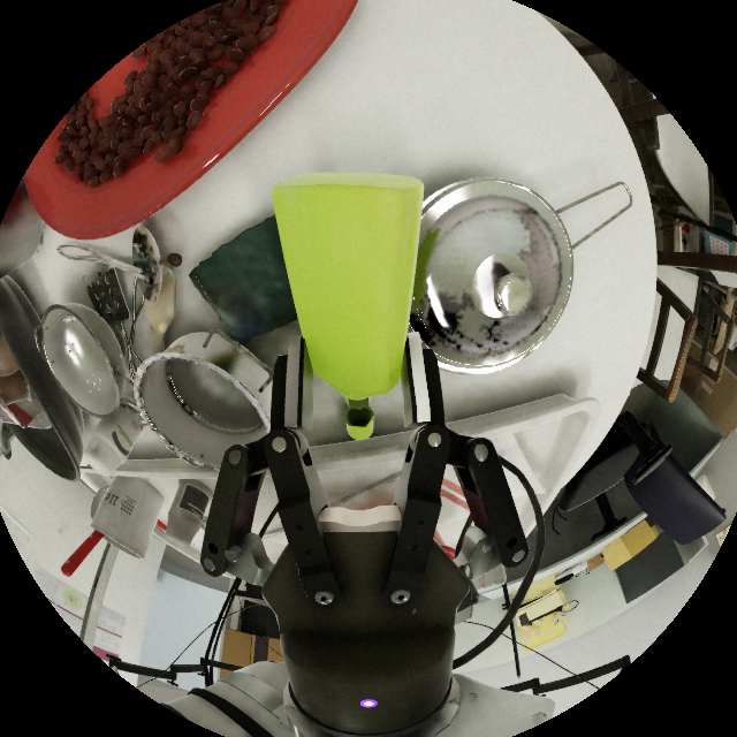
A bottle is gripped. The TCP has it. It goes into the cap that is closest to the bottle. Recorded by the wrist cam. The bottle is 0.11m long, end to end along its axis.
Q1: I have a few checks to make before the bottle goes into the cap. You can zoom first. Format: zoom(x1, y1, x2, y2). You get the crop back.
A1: zoom(300, 320, 470, 490)
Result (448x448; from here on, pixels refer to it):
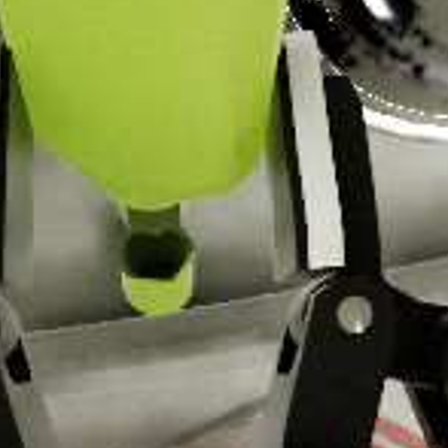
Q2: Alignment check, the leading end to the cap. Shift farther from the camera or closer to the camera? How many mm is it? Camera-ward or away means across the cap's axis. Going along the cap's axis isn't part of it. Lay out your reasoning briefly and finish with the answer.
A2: Leading end at [152, 205], cap at [155, 252]
Gap along the axis ≈ 29.9 mm
Pushed straight in, it lands at [159, 281]
Its miss has a component of 29.6 px closer to the camera
Scale that way ≈ 3.41 px/mm
Offset = 29.6 / 3.41 = 8.7 mm
Answer: 8.7 mm farther
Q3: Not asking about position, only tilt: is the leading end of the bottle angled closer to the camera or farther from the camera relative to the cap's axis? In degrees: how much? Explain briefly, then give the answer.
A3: If it were straight, the bottle would be seen about 38° from end-on
It's seen about 32° from end-on
Its rear end leans 38 - 32 = 6° closer to the camera, so its leading end points farther from the camera
Answer: 6 degrees farther
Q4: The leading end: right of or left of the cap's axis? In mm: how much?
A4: 0.4 mm right
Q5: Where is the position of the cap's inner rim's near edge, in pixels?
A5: [157, 279]
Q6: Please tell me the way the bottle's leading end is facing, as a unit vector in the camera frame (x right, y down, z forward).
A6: [0.01, 0.62, 0.79]
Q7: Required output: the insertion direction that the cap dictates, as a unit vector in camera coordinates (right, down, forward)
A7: [0.03, 0.70, 0.72]
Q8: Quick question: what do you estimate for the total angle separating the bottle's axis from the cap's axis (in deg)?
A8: 6
